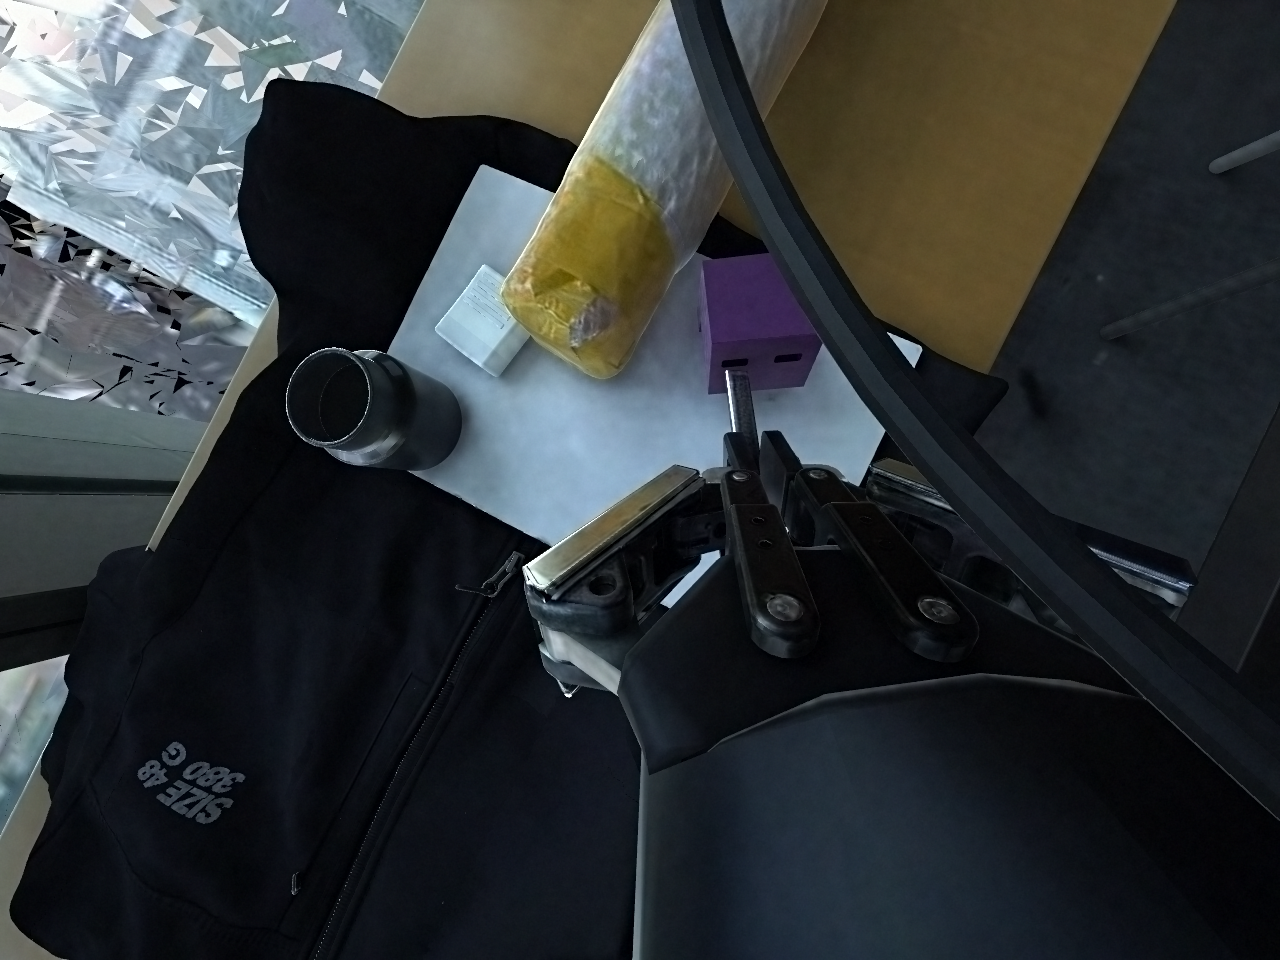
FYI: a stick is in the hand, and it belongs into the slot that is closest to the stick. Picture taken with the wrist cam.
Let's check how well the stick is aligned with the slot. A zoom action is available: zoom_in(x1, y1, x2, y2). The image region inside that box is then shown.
zoom_in(650, 340, 780, 470)
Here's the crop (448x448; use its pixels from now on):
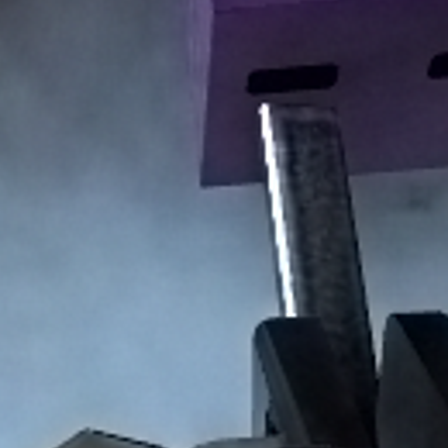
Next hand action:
Twist the stick 13° anticlockwise, as seen from its rear end. Then push it straight in.
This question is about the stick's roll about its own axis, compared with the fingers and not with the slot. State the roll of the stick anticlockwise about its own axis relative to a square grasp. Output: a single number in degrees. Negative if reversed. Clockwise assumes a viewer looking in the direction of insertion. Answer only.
-11
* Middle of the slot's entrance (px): (292, 79)
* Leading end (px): (295, 110)
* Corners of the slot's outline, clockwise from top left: (248, 71), (340, 62), (335, 87), (245, 95)
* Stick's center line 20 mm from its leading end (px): (313, 239)
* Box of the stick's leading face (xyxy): [252, 99, 339, 121]
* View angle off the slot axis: 54°
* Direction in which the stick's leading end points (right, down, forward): [-0.02, -0.92, 0.38]
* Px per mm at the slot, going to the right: 7.7
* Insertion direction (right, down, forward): [-0.03, -0.93, 0.37]
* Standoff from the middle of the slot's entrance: 5.1 mm
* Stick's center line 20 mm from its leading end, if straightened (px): (313, 240)
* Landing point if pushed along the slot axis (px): (291, 79)
